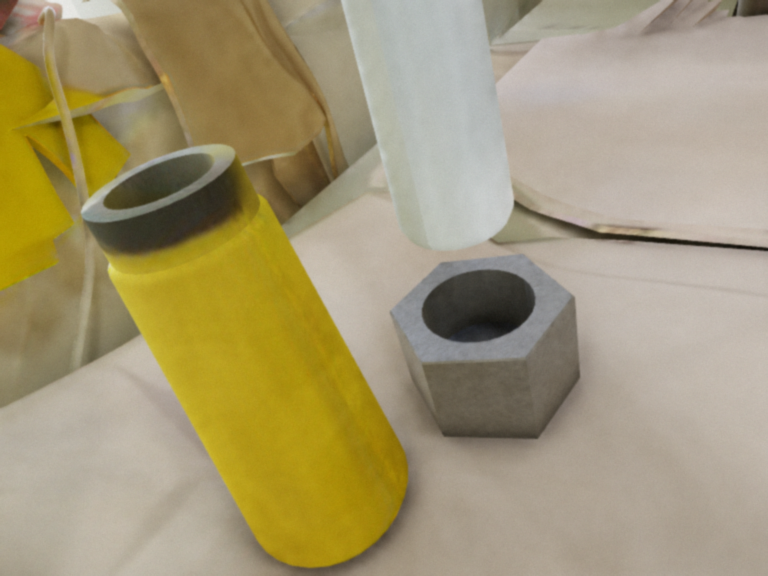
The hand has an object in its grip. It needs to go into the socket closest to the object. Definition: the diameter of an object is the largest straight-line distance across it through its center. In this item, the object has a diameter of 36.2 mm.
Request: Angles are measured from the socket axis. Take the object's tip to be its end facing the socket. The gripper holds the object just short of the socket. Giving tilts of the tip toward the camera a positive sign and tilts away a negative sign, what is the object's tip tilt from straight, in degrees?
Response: -4°
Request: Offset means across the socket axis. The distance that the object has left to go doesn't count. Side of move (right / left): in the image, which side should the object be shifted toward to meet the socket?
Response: Right
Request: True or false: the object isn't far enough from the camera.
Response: False
